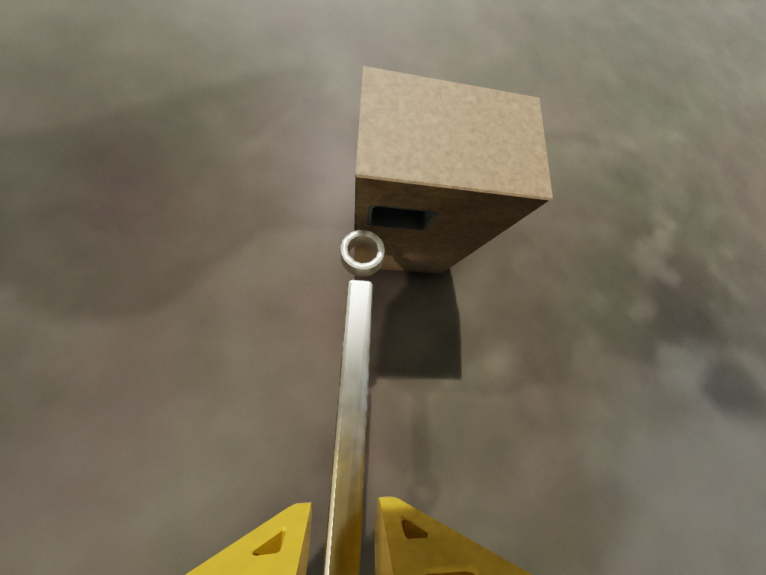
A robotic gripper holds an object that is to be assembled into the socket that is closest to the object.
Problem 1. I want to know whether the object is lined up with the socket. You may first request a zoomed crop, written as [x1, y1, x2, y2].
[270, 170, 530, 430]
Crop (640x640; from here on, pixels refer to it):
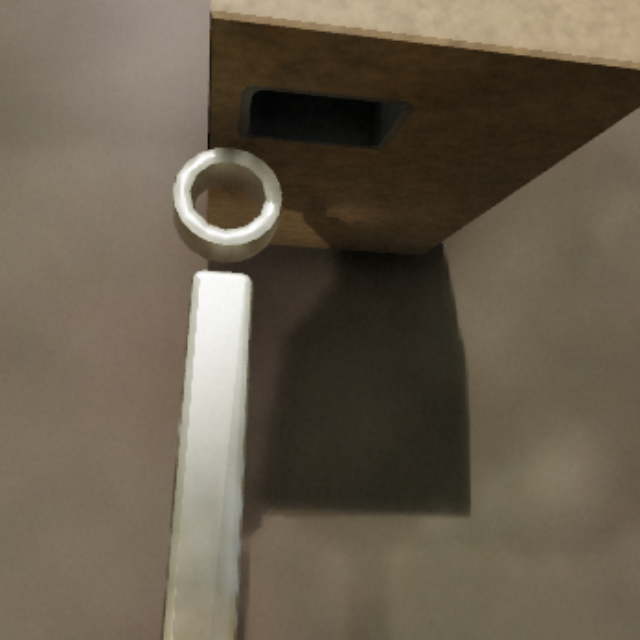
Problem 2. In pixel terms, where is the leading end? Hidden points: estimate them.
[230, 158]
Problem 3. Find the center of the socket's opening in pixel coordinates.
[321, 120]
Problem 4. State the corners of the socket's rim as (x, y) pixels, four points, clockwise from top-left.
[253, 88], [406, 105], [377, 147], [245, 134]
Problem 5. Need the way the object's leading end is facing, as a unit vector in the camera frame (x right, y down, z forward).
[0.03, -0.95, 0.32]
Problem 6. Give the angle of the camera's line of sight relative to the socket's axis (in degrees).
61
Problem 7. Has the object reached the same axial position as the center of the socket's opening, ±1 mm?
no
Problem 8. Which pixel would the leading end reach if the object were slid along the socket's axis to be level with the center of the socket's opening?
[232, 122]
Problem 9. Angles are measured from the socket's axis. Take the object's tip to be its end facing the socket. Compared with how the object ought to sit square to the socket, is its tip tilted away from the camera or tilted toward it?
Away from the camera
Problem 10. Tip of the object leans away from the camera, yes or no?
Yes
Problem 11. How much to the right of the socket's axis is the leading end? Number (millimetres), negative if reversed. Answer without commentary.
-13
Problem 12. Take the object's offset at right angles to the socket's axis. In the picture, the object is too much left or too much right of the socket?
Too much left
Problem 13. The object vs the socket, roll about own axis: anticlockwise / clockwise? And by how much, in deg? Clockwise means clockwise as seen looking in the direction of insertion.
0°
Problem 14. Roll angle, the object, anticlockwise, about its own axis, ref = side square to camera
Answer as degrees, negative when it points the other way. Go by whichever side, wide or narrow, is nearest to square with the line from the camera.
-1
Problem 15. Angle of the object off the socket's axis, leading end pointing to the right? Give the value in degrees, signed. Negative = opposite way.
0
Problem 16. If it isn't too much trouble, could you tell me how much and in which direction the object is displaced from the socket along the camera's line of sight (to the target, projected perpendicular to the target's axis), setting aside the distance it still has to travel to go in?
2 mm away from the camera
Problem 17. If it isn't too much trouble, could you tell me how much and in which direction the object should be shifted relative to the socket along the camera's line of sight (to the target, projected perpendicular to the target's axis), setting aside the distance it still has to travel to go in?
2 mm toward the camera
